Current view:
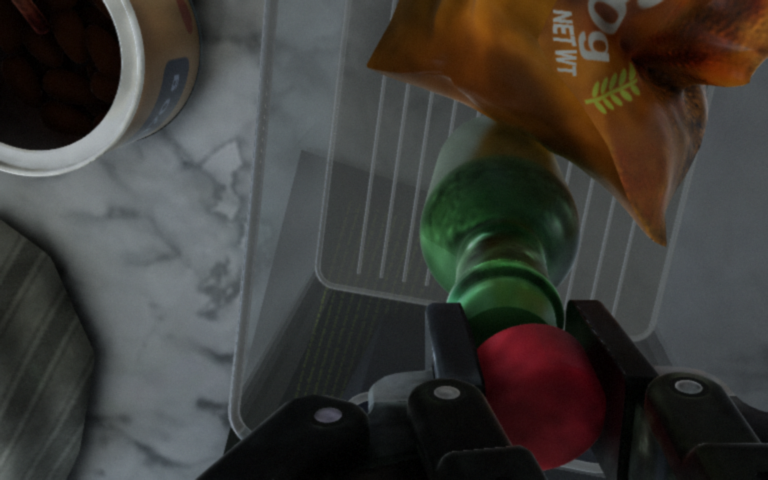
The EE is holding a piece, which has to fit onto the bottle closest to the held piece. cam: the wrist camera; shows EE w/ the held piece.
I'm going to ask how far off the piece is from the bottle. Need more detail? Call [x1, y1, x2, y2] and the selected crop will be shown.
[380, 200, 660, 480]
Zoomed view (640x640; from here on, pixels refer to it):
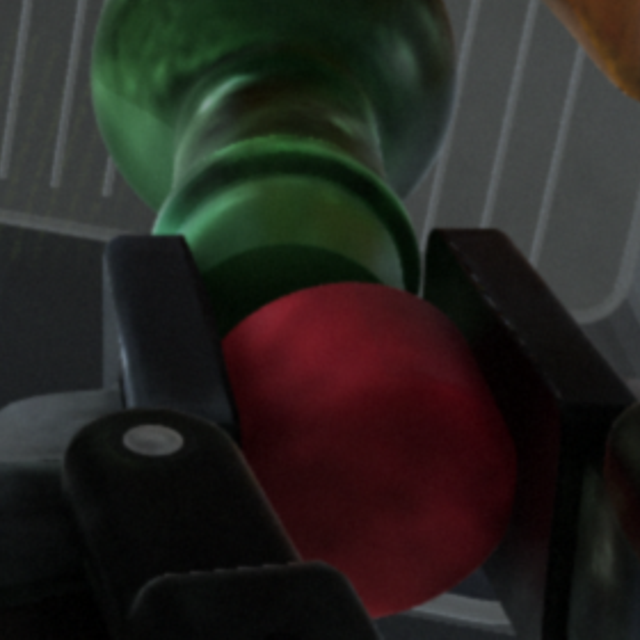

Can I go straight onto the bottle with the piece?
Not yet. Tilt the piece's tail end 9° left and 11° toward the camera, pivoting on its leading end. Shift the piece 3.5 mm left and 2.1 mm toward the camera. Then push it straight on.

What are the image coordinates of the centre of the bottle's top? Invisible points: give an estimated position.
(288, 359)

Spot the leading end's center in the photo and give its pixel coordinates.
(333, 402)

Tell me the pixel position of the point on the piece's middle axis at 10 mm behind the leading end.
(360, 477)

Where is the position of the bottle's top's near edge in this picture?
(278, 243)

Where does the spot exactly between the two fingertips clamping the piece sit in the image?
(297, 327)

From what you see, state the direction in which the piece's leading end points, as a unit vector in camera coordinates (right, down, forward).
[-0.06, -0.44, 0.89]

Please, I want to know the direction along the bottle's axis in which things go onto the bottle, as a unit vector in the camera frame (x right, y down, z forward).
[0.12, -0.28, 0.95]

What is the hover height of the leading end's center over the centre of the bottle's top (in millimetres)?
4.7 mm

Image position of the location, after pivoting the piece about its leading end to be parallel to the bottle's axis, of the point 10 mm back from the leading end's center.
(339, 458)

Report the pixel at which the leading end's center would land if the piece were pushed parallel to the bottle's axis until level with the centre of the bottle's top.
(330, 378)
